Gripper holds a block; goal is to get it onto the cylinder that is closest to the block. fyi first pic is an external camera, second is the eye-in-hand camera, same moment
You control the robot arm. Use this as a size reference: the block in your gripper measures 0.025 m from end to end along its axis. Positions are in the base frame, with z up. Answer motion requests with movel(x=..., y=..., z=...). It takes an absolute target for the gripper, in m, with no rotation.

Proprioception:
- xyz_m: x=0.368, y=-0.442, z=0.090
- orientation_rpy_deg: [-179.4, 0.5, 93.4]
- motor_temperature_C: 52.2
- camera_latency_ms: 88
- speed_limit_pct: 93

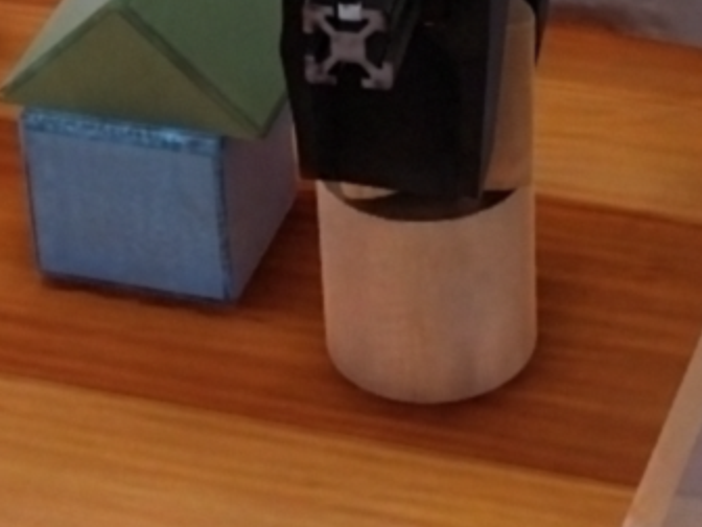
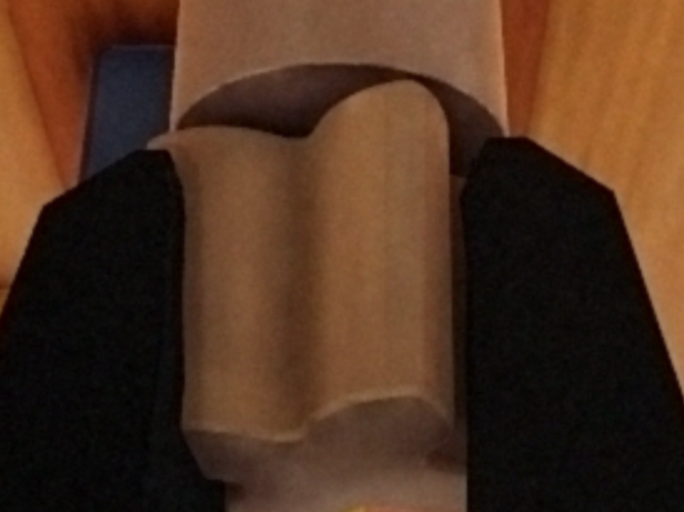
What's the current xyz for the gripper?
x=0.368, y=-0.442, z=0.090
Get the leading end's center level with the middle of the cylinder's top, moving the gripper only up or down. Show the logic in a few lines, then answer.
Now at x=0.368, y=-0.442, z=0.090
Move by x=0.000, y=0.000, z=-0.002
x: 0.368 + 0.000 = 0.368
y: -0.442 + 0.000 = -0.442
z: 0.090 - 0.002 = 0.088
So: movel(x=0.368, y=-0.442, z=0.088)
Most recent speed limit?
93%
